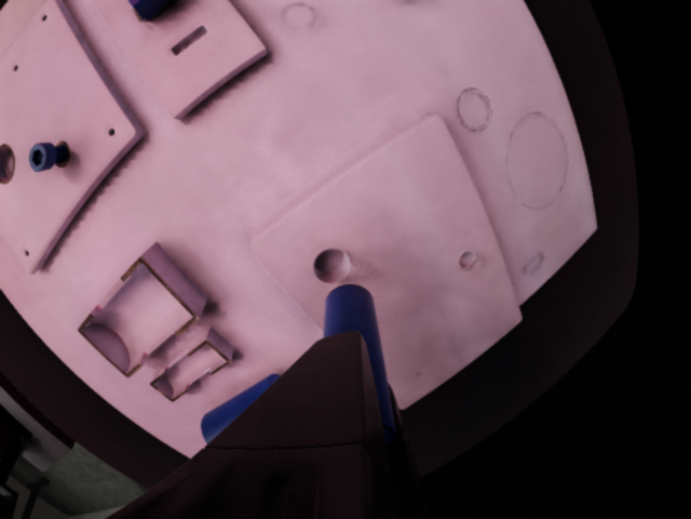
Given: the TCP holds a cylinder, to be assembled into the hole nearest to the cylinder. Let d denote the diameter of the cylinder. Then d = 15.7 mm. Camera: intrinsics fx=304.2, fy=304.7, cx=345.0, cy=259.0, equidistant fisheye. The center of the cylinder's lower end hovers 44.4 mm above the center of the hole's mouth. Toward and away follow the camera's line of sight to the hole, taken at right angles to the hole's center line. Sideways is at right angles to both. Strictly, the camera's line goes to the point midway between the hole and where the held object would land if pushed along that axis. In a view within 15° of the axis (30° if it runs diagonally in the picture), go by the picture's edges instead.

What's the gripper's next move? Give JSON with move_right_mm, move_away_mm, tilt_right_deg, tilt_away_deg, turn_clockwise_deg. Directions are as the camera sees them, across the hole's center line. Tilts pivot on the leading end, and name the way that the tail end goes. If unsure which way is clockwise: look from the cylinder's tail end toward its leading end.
{"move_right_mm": 0.2, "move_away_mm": 5.3, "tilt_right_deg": 13, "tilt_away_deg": -1, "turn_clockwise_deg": 0}

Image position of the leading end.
(349, 304)

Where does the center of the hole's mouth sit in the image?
(332, 266)

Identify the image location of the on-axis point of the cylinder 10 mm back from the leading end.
(350, 323)

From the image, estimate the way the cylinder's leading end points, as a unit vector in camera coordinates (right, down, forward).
[-0.02, -0.45, 0.90]

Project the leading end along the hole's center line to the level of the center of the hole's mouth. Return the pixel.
(326, 256)
